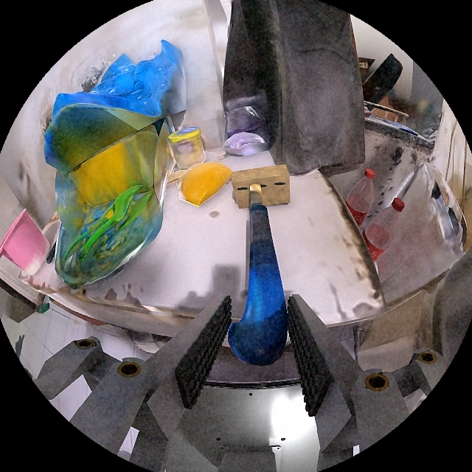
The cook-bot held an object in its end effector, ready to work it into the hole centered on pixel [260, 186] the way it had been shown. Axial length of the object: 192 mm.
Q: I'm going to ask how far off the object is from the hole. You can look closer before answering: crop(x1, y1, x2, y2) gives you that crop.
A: crop(220, 140, 320, 240)
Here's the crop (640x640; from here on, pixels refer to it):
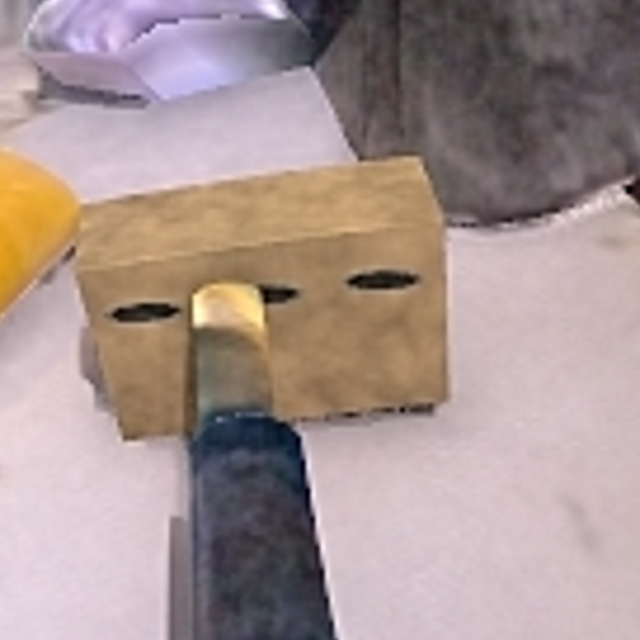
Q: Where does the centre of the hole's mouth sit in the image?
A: [262, 295]
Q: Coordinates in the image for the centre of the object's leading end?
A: [226, 283]
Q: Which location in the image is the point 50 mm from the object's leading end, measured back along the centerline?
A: [240, 439]
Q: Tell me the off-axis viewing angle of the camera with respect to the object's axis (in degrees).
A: 30°
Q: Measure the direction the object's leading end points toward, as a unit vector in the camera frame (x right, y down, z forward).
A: [0.04, -0.73, 0.68]
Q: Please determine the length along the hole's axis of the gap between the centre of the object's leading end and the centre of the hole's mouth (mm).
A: 2.4 mm
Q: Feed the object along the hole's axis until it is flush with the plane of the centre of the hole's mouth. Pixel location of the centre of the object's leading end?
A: [225, 277]
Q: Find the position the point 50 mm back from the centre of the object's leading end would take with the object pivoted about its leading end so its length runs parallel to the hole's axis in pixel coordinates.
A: [236, 453]
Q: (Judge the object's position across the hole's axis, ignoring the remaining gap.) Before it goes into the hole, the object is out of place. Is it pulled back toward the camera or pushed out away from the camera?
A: Pulled back
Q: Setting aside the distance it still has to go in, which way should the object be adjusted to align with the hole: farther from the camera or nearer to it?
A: Farther
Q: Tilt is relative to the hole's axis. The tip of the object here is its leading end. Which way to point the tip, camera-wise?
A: Toward the camera.
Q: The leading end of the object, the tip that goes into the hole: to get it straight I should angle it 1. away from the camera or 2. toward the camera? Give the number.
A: 2
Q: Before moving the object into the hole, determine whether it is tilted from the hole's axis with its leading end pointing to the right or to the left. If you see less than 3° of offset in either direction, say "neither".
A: neither
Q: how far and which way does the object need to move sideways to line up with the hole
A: 7.1 mm right
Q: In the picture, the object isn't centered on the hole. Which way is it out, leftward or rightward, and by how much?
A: Leftward, 7.1 mm
